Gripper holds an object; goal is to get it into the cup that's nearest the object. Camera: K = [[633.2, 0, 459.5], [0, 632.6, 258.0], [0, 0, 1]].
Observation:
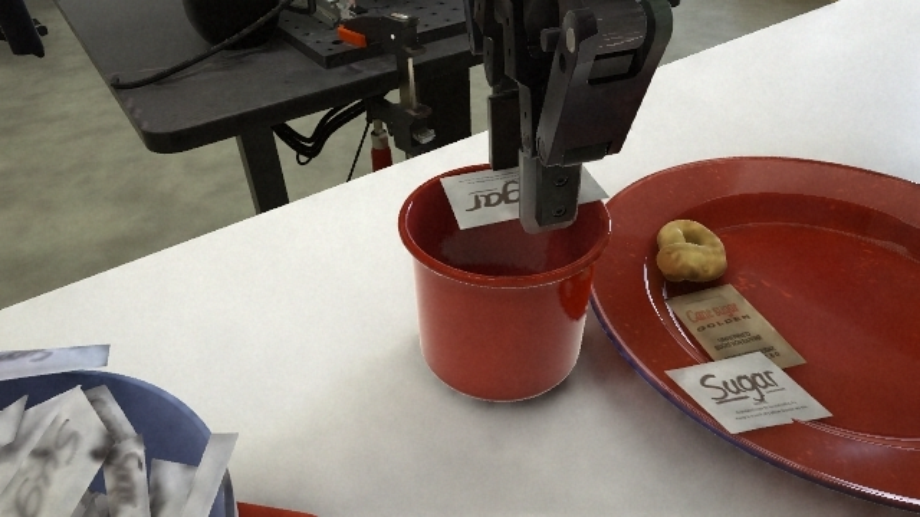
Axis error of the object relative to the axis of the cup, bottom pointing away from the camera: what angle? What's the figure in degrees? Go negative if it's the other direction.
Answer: 0.9
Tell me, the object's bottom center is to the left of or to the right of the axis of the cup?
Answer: right
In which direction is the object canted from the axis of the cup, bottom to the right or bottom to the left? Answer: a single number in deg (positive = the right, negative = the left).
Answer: 3.8
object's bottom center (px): (515, 191)
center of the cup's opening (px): (504, 214)
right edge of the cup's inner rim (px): (603, 216)
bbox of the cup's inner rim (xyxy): [406, 165, 603, 275]
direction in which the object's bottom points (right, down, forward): [0.09, 0.78, 0.62]
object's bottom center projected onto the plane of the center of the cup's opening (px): (514, 216)
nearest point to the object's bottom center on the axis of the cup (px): (504, 188)
